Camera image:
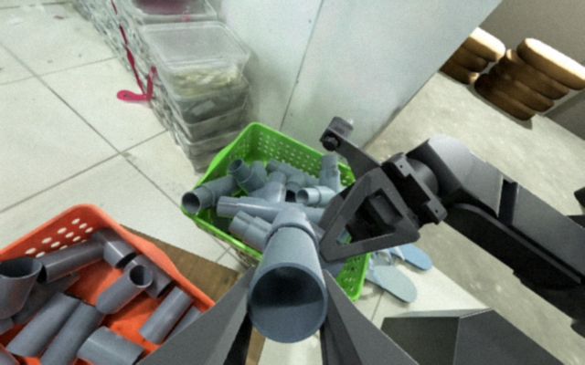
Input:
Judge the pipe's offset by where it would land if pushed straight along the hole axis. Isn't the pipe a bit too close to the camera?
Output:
Yes
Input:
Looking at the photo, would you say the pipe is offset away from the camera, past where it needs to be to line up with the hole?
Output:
No
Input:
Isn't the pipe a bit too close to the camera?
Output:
Yes
